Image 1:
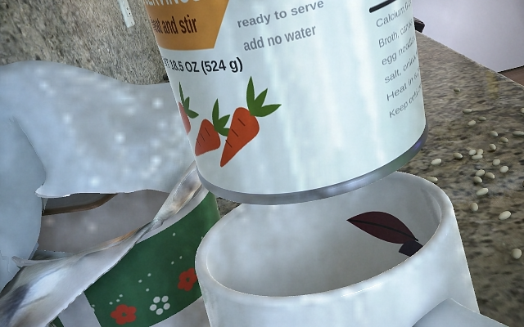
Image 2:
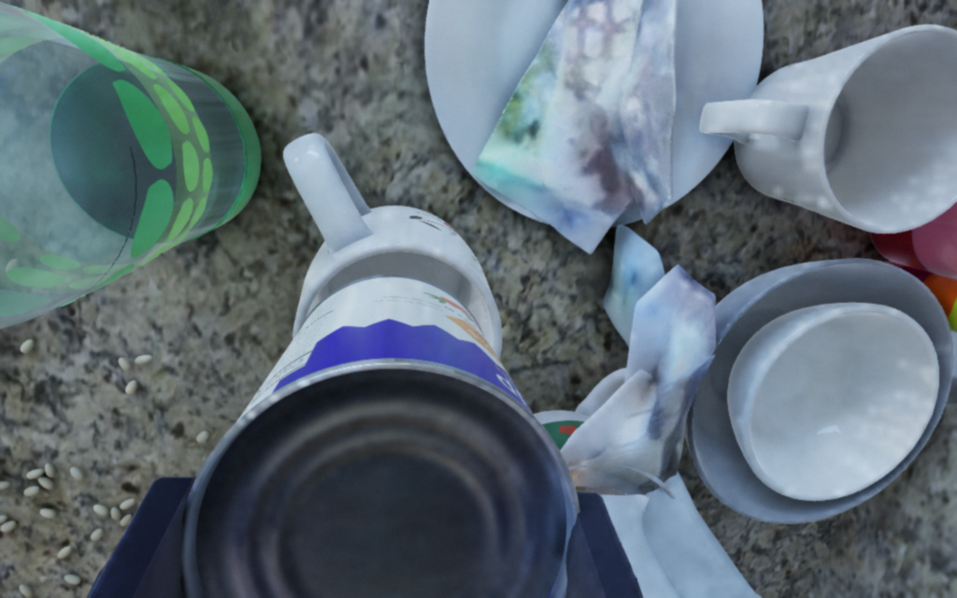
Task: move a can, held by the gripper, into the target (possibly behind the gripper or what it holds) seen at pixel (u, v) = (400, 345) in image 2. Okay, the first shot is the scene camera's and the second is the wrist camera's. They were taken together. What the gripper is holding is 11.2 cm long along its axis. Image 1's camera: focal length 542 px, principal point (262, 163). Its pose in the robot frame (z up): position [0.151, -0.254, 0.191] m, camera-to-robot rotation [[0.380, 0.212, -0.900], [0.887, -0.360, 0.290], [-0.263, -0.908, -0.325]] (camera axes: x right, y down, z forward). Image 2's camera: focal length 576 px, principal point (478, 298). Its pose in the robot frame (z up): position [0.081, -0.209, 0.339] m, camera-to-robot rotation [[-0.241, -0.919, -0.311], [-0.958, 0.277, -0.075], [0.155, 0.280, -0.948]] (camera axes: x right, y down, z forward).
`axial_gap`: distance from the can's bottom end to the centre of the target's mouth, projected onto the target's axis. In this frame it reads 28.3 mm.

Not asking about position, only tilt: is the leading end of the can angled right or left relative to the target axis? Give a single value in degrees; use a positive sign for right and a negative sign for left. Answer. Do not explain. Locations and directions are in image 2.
+1
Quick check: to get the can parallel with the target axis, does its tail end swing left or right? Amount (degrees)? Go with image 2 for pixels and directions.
right, 1°
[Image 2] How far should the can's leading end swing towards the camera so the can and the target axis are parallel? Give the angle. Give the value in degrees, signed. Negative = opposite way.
+6
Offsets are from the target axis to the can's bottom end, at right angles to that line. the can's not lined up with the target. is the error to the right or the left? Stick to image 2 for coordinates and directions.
to the left
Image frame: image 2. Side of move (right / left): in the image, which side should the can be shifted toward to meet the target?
Right
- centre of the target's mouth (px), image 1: (317, 222)
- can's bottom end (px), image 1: (309, 143)
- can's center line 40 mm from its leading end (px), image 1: (282, 23)
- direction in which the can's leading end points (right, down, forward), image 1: [0.23, 0.88, 0.42]
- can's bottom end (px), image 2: (391, 372)
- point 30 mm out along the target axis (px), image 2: (402, 374)
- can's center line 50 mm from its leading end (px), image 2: (391, 424)
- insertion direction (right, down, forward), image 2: [-0.16, -0.28, 0.95]
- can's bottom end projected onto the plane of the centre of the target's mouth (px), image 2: (391, 345)
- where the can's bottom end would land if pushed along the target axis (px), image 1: (328, 219)
